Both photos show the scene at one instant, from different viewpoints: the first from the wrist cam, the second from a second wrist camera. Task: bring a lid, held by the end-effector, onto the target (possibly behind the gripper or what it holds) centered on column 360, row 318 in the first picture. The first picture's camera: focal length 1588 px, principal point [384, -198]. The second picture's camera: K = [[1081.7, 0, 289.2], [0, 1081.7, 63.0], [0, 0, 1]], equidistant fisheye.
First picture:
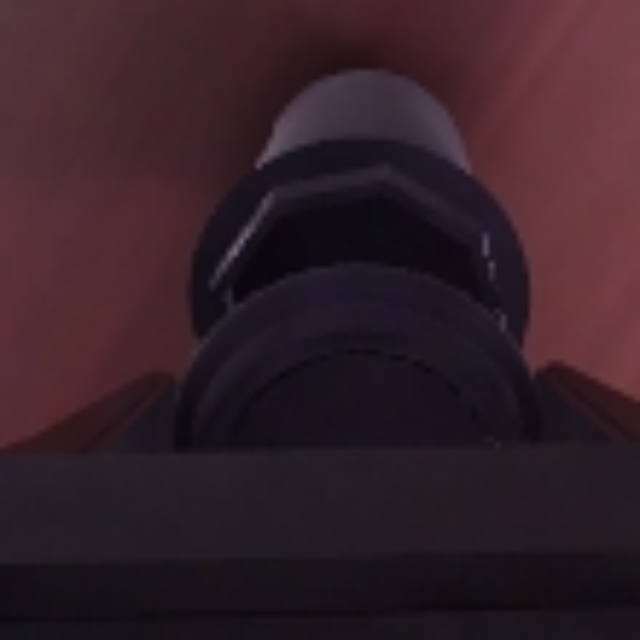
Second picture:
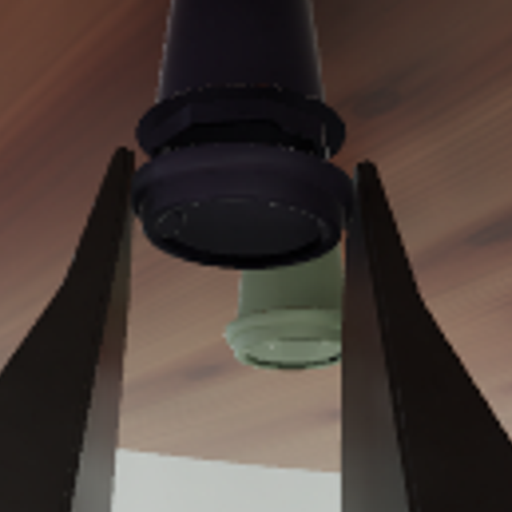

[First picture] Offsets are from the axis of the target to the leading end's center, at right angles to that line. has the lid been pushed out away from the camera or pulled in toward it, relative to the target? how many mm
pushed out away from the camera, 7.1 mm

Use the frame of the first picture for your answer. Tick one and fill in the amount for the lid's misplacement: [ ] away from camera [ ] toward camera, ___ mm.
Away from camera, 7.1 mm

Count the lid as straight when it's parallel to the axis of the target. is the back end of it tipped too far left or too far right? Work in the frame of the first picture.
right

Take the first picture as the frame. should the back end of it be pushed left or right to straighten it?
left
